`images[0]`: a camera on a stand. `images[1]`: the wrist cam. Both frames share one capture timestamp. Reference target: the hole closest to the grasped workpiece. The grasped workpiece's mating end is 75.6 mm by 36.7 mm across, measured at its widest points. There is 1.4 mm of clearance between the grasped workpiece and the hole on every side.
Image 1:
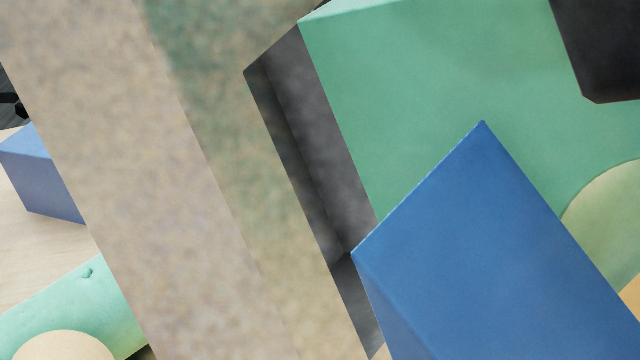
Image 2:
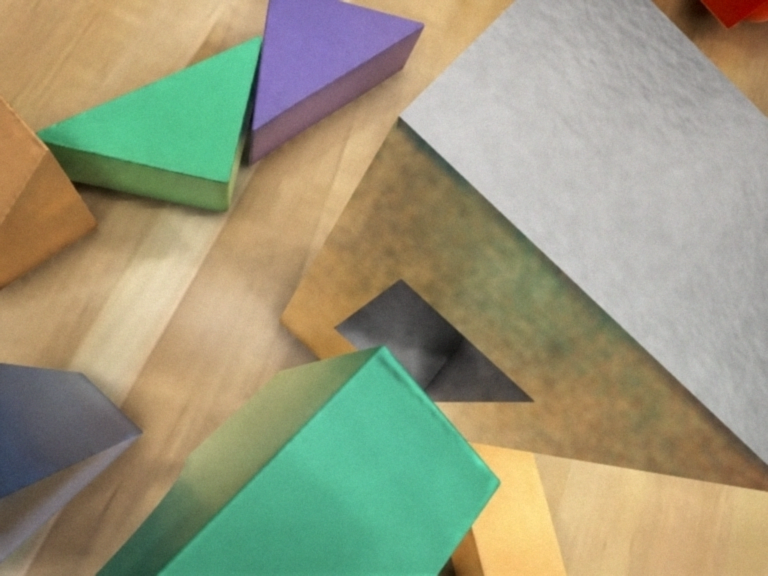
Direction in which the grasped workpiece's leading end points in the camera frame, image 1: [-0.65, 0.04, 0.76]
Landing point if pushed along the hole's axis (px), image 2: x=416, y=350
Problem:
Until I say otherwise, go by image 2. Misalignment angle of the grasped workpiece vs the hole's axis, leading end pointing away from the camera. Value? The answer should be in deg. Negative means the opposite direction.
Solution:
9
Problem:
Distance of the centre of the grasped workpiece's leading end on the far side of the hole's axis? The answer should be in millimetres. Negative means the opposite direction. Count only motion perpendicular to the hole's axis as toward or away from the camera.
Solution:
-8.5
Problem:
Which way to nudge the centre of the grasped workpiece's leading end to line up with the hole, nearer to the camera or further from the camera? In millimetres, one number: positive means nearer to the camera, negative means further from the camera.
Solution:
-8.5
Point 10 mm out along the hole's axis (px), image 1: x=391, y=175
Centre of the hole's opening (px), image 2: x=410, y=356
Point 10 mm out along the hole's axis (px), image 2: x=388, y=383
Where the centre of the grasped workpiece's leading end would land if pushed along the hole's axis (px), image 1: x=340, y=147
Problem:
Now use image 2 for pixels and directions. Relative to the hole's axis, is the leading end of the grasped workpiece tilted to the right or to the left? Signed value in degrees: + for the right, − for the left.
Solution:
4
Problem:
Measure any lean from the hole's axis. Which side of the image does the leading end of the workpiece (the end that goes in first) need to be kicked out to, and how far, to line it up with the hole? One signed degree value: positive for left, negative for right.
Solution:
4°
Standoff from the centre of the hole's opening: 21.1 mm
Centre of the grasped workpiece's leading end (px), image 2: x=366, y=412
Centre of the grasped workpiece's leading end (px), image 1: x=415, y=148
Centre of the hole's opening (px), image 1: x=356, y=175
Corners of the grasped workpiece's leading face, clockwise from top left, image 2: x=280, y=369, x=386, y=341, x=503, y=481, x=355, y=454
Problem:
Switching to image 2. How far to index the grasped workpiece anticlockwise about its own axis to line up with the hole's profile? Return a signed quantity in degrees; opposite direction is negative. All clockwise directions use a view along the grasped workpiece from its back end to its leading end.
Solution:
7
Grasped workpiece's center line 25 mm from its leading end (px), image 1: x=502, y=141
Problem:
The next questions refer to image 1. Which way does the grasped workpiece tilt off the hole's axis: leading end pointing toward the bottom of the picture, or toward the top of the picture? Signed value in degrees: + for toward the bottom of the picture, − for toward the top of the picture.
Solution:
3
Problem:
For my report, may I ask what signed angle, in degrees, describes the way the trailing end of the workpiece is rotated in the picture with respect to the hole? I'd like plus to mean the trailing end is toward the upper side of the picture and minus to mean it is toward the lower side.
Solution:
+3°
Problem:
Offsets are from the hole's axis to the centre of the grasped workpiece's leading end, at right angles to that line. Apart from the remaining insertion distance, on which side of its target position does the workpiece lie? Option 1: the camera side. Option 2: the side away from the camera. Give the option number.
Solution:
1
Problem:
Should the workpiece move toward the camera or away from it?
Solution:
away
